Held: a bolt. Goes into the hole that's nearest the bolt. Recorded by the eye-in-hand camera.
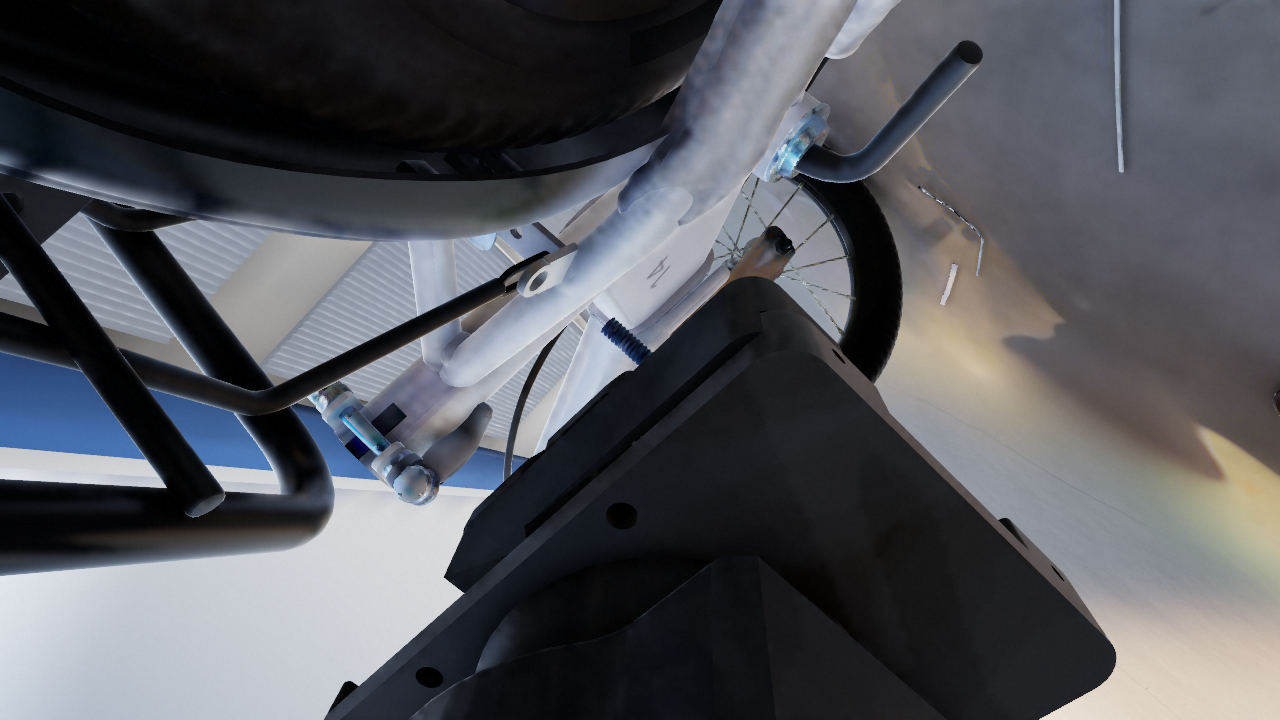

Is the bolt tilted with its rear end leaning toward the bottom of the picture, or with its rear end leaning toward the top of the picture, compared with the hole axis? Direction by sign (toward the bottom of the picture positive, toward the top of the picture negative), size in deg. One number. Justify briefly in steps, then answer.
Leading end at (607, 325)
10 mm back along its center line: (634, 349)
If it were straight, that would be at (634, 349)
The difference has a component of 0.4 px toward the top of the picture
At about 3.74 px/mm, that's 0.4 / 3.74 = 0.1 mm
Its rear end leans asin(0.1 / 10) = 1° that way, so its leading end points toward the bottom of the picture
Answer: -1
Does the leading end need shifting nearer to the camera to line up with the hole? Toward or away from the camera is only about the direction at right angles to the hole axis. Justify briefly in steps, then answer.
Leading end at (607, 325), hole at (538, 281)
Gap along the axis ≈ 25.8 mm
Pushed straight in, it lands at (541, 264)
Its miss has a component of 9.1 px nearer to the camera
Scale that way ≈ 1.34 px/mm
Offset = 9.1 / 1.34 = 6.8 mm
Answer: no
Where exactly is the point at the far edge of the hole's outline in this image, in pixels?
(542, 284)
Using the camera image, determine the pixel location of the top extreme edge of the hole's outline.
(547, 272)
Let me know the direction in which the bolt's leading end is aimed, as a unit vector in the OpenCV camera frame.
[-0.73, -0.66, 0.18]
